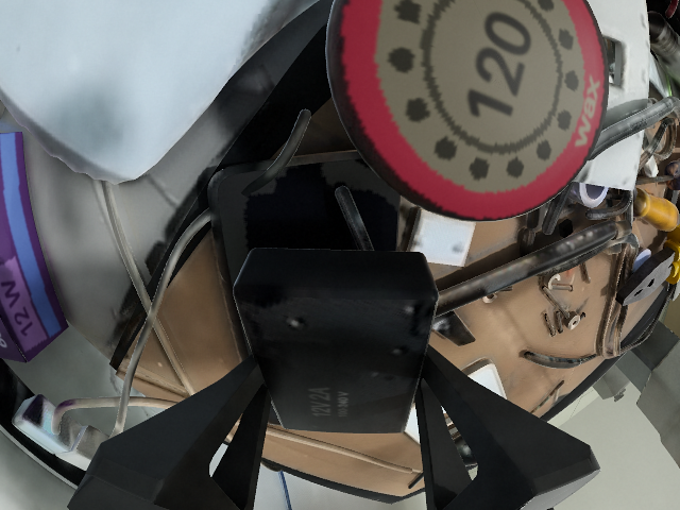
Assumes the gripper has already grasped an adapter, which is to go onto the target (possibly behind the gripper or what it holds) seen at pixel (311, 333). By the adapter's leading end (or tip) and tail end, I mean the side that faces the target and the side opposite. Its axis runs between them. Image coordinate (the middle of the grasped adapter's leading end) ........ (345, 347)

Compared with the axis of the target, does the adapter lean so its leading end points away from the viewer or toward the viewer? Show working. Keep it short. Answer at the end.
If it were straight, the adapter would be seen about 42° from end-on
It's seen about 52° from end-on
Its tail end leans 52 - 42 = 10° away from the viewer, so its leading end points toward the viewer
So: toward

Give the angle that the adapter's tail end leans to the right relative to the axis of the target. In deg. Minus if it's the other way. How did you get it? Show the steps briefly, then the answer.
Leading end at (345, 347)
20 mm back along its center line: (344, 390)
If it were straight, that would be at (351, 384)
The difference has a component of 6.9 px to the left
At about 2.86 px/mm, that's 6.9 / 2.86 = 2.4 mm
Its tail end leans asin(2.4 / 20) = 7° that way, so its leading end points to the right
So: -7

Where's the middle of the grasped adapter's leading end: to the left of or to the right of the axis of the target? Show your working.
Leading end at (345, 347), target at (311, 333)
Gap along the axis ≈ 22.6 mm
Pushed straight on, it lands at (339, 314)
Its miss has a component of 30.0 px to the right
Scale that way ≈ 2.14 px/mm
Offset = 30.0 / 2.14 = 14.0 mm
So: right

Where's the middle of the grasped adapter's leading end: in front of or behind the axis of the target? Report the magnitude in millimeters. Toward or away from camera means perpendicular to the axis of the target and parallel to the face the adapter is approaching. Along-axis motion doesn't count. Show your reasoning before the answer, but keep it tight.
Leading end at (345, 347), target at (311, 333)
Gap along the axis ≈ 22.6 mm
Pushed straight on, it lands at (339, 314)
Its miss has a component of 16.6 px toward the viewer
Scale that way ≈ 1.68 px/mm
Offset = 16.6 / 1.68 = 9.9 mm
So: in front, 9.9 mm

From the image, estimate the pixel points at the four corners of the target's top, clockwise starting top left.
(201, 167), (402, 157), (379, 420), (262, 426)

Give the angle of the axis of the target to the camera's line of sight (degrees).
39°

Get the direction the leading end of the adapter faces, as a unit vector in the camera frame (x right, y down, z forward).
[0.02, -0.56, 0.83]

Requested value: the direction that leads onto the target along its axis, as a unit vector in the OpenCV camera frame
[-0.09, -0.41, 0.91]

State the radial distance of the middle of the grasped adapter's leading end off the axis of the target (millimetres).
17.2 mm
